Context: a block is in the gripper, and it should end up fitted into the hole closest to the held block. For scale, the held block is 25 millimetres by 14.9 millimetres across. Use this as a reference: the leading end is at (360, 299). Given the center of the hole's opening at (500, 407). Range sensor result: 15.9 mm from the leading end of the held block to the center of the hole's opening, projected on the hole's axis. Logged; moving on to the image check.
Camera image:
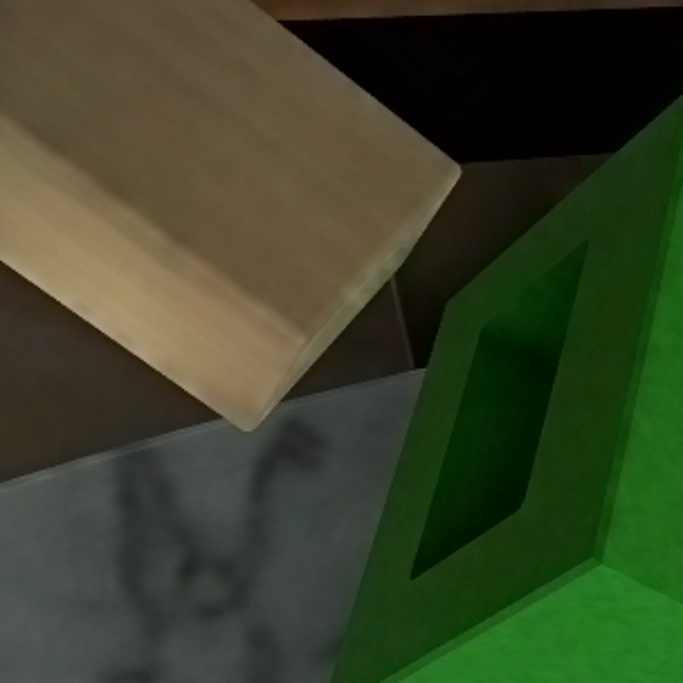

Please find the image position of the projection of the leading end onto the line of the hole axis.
(338, 321)
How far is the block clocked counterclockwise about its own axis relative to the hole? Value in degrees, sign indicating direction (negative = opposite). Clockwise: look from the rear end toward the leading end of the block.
1.4
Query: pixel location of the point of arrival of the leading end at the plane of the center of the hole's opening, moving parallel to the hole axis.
(524, 388)
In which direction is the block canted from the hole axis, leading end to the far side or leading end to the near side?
near side
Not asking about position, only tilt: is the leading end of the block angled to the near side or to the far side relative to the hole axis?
near side
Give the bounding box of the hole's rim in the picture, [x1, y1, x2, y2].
[407, 235, 590, 583]
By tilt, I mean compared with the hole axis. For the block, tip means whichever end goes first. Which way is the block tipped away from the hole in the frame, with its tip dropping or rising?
dropping
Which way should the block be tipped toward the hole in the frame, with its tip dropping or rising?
rising
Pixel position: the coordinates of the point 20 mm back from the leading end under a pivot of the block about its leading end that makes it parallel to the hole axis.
(119, 168)
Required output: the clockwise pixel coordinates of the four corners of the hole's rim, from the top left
(482, 326), (590, 235), (522, 507), (407, 583)
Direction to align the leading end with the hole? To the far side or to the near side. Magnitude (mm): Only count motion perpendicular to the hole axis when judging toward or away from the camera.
3.2 mm to the far side
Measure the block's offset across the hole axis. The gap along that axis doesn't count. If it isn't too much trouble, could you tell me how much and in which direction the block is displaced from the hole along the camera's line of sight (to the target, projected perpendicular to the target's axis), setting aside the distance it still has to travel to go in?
3.2 mm toward the camera
